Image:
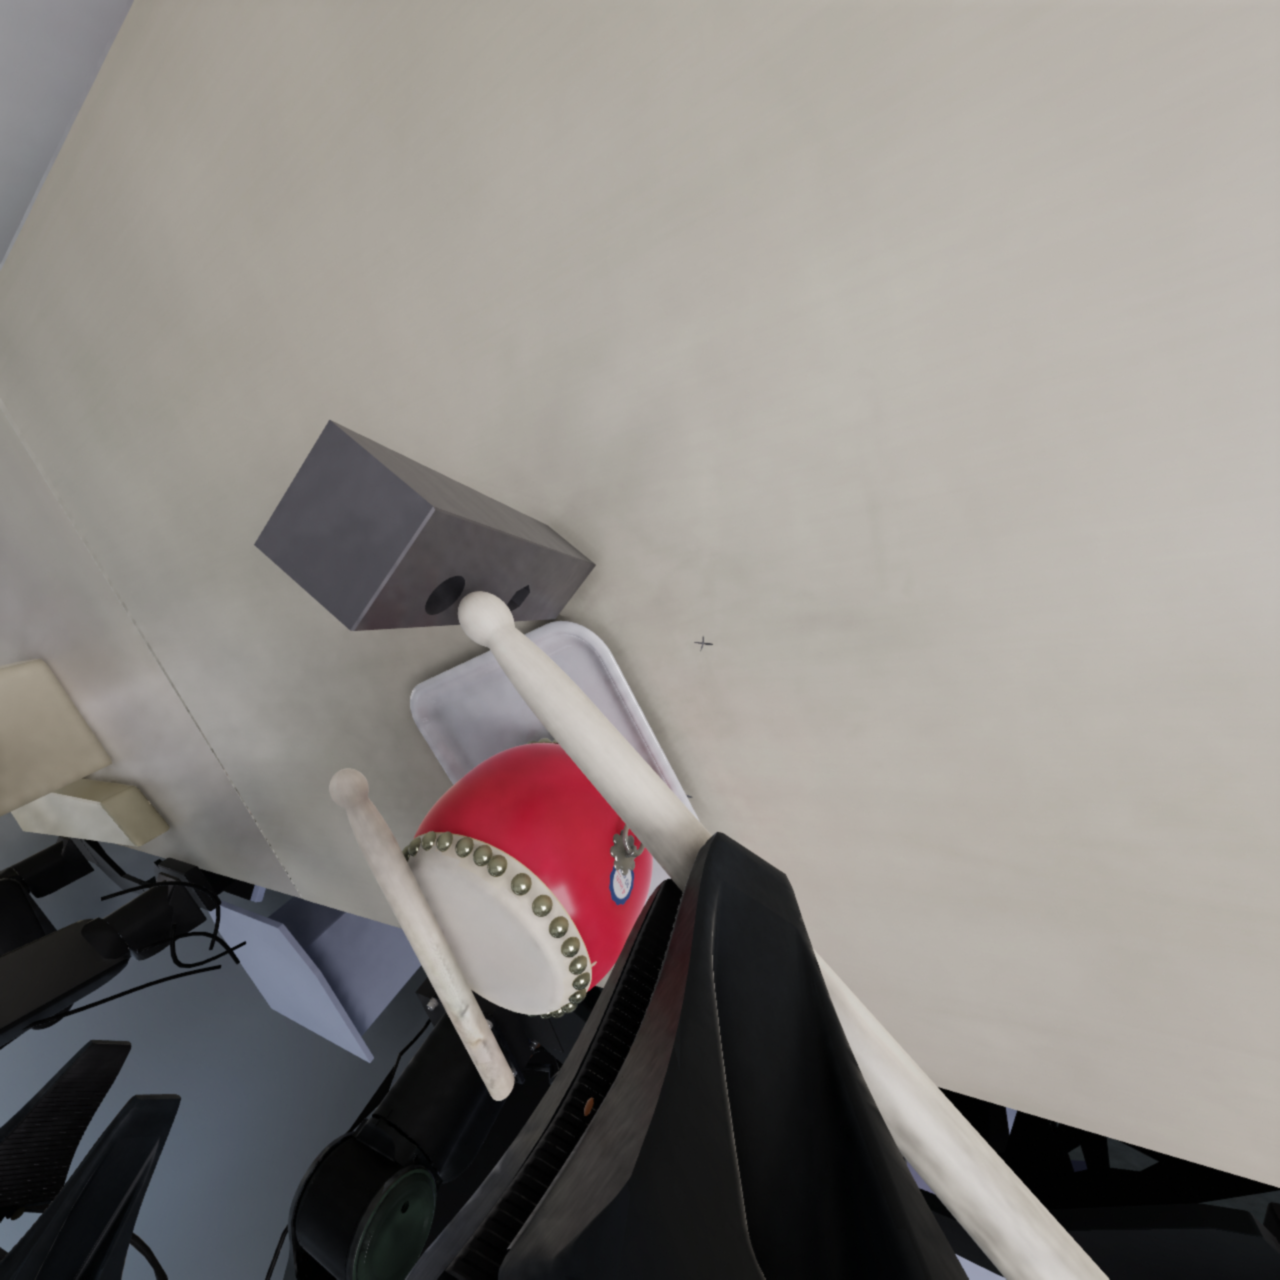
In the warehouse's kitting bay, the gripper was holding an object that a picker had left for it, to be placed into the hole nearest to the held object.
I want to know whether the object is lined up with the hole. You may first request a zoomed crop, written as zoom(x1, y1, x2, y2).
zoom(420, 520, 670, 770)
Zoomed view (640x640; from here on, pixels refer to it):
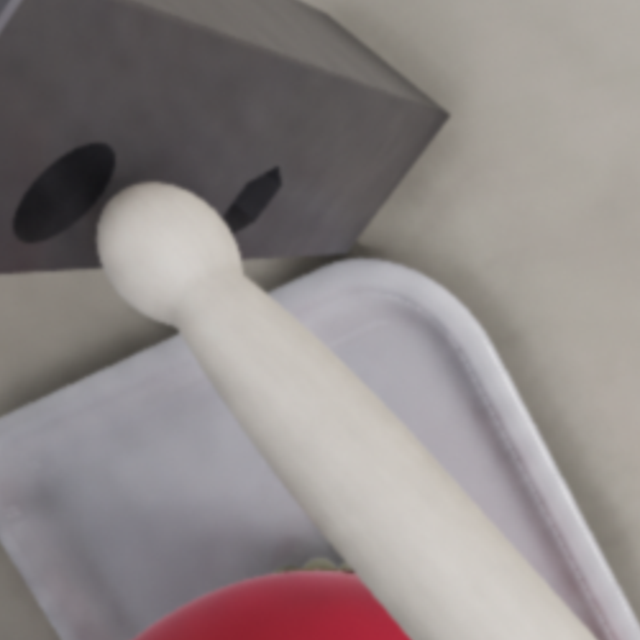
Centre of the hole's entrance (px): [65, 193]
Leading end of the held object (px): [123, 200]
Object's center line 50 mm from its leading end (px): [383, 500]
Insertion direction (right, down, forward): [-0.77, -0.63, 0.09]
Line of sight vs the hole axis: 64 degrees
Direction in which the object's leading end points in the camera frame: [-0.67, -0.68, 0.29]
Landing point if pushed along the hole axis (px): [87, 170]
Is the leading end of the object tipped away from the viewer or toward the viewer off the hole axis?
Away
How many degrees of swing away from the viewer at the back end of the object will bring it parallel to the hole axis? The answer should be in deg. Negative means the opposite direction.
11
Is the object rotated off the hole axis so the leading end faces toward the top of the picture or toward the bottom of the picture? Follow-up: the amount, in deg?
Up, 7 degrees
